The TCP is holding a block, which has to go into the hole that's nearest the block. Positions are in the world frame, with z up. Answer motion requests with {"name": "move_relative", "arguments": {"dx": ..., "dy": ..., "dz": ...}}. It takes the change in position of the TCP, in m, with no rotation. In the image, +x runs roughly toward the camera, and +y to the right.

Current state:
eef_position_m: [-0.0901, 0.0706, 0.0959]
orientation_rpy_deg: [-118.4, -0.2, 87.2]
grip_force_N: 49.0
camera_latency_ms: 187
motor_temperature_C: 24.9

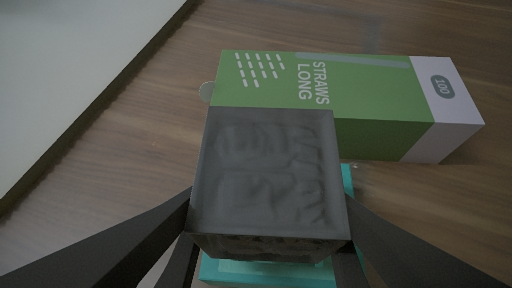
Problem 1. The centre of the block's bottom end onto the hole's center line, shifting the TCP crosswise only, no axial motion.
{"name": "move_relative", "arguments": {"dx": -0.0028, "dy": 0.0084, "dz": 0.0000}}
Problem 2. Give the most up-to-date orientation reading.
[-118.4, -0.2, 87.2]
